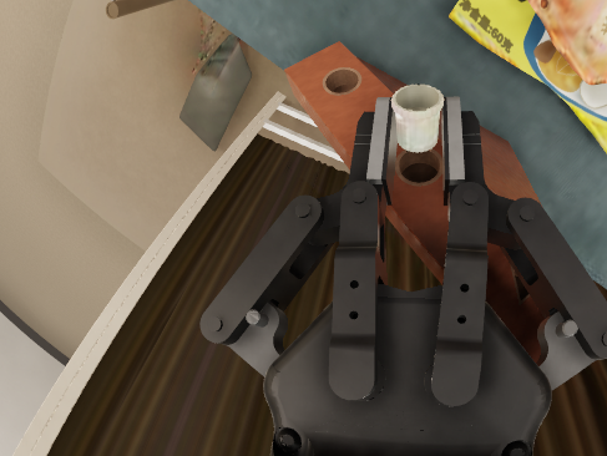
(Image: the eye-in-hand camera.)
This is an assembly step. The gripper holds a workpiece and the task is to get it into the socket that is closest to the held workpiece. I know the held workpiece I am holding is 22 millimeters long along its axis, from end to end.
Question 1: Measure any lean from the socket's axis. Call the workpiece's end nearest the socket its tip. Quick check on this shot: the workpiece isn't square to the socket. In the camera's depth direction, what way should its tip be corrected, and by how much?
Away from the camera, 13.2°
